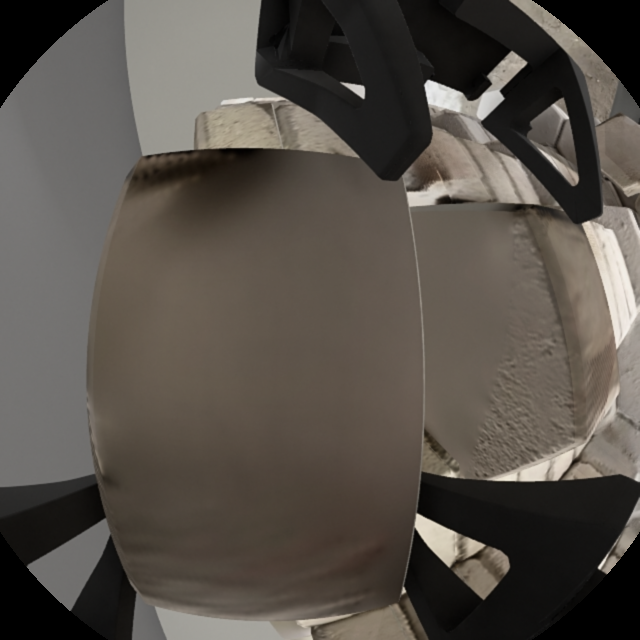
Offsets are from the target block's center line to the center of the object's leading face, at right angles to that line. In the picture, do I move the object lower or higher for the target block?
Move it lower in the picture.
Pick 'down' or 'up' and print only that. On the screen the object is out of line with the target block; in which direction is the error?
up
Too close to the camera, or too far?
Too close.
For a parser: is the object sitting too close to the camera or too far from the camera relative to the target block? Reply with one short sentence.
It is too close to the camera.
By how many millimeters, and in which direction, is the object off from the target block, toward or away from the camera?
8.7 mm toward the camera
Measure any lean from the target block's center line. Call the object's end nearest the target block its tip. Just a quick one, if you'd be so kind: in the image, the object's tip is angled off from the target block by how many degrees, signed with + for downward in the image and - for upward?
+13°
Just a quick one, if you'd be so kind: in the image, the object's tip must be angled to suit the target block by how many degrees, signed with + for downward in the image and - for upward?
-13°
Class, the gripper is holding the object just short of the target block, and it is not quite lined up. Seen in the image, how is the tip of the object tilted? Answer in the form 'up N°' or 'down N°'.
down 13°
